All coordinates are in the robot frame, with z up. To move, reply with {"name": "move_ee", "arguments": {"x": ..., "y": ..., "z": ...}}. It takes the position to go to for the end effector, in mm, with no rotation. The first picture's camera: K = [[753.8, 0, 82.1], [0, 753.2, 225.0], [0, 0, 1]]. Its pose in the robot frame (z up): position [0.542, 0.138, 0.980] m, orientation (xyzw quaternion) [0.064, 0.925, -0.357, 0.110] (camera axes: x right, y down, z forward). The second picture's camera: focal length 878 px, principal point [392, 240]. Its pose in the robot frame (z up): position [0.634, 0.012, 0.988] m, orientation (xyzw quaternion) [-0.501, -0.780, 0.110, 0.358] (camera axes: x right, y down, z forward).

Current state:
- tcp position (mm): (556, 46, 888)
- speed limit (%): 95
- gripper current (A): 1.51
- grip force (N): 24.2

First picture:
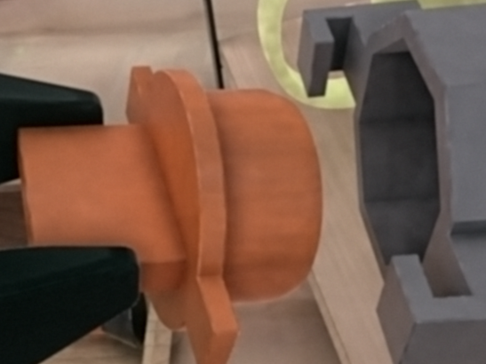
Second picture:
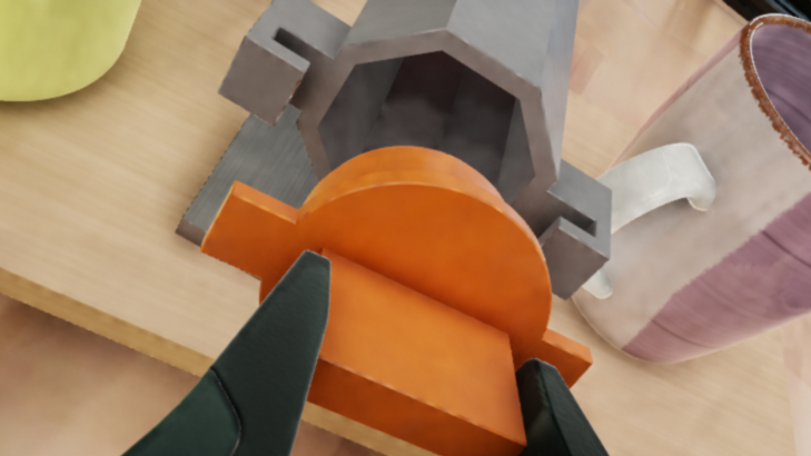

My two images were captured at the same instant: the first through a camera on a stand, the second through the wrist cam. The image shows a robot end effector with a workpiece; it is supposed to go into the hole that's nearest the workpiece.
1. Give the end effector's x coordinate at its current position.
556 mm
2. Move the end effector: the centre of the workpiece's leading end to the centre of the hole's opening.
{"name": "move_ee", "arguments": {"x": 535, "y": 44, "z": 889}}
